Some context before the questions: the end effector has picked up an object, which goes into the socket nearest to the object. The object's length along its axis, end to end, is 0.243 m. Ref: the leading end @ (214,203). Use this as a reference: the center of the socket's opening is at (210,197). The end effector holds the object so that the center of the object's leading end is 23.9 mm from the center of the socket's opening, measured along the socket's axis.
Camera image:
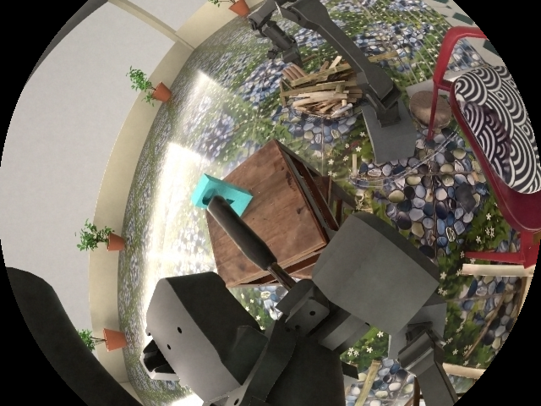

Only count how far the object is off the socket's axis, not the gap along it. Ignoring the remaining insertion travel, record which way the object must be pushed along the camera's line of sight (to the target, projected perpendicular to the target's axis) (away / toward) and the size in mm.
Away, 5.9 mm
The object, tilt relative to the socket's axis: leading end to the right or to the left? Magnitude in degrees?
left, 2°
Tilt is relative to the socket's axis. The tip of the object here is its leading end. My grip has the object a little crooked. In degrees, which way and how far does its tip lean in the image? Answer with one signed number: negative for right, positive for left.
2°
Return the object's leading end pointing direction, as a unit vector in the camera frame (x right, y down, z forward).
[-0.63, -0.53, 0.56]
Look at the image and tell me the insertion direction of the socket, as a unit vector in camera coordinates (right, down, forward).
[-0.61, -0.53, 0.59]
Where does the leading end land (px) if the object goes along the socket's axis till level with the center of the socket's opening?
(208,194)
